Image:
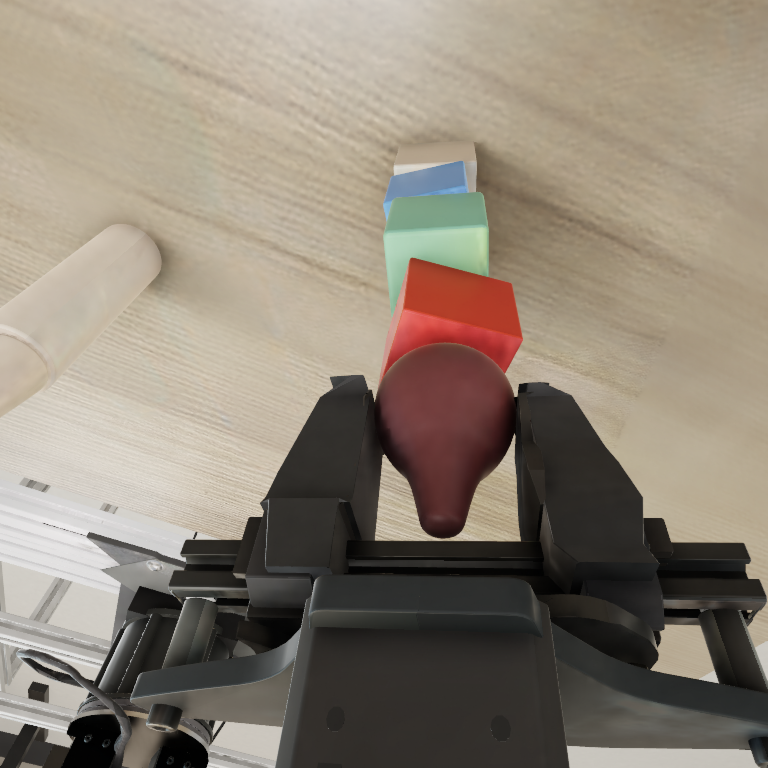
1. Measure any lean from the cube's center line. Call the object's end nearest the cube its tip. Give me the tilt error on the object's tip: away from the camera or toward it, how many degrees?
Toward the camera, 3°
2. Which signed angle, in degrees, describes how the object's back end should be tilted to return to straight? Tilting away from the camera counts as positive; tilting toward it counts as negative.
-3°
